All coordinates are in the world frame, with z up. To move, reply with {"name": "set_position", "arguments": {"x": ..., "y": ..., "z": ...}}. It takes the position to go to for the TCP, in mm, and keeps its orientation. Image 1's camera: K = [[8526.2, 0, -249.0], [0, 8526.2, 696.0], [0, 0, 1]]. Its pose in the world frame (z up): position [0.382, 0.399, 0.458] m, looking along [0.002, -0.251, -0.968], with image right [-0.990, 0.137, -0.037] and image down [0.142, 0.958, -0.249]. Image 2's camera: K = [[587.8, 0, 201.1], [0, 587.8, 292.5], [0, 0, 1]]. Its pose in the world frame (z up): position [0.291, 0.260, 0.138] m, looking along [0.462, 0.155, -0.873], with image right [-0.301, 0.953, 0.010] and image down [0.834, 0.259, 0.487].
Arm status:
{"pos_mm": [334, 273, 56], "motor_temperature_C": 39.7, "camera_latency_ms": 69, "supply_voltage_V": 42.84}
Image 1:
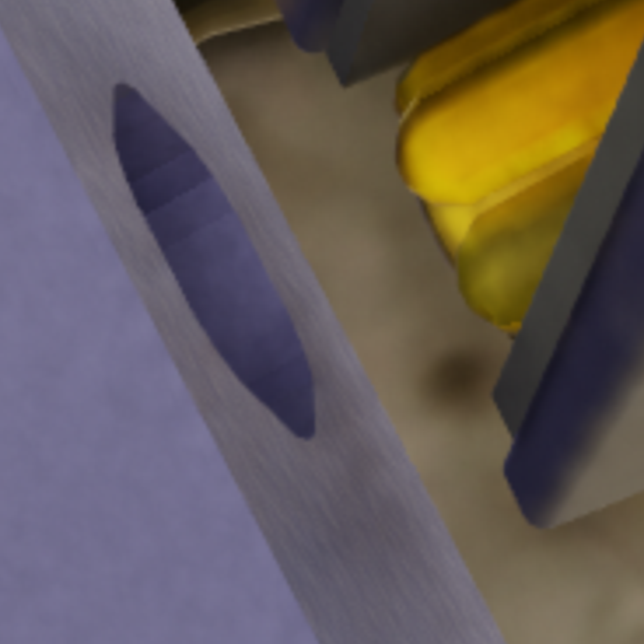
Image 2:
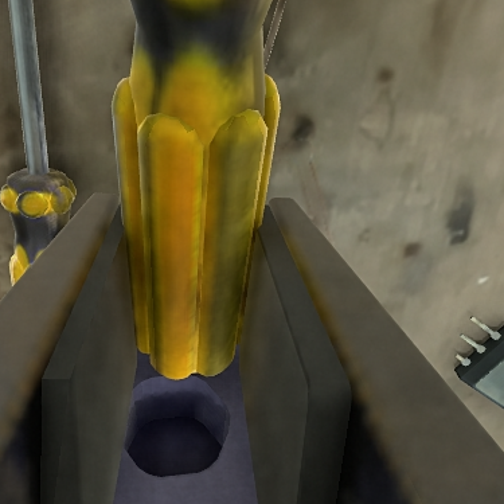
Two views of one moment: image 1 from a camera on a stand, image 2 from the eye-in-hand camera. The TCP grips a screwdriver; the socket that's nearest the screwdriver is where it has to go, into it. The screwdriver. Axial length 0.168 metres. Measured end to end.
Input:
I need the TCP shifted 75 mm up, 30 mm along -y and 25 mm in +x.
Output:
{"name": "set_position", "arguments": {"x": 359, "y": 243, "z": 131}}

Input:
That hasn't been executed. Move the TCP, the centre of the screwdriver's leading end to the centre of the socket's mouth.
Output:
{"name": "set_position", "arguments": {"x": 346, "y": 274, "z": 63}}
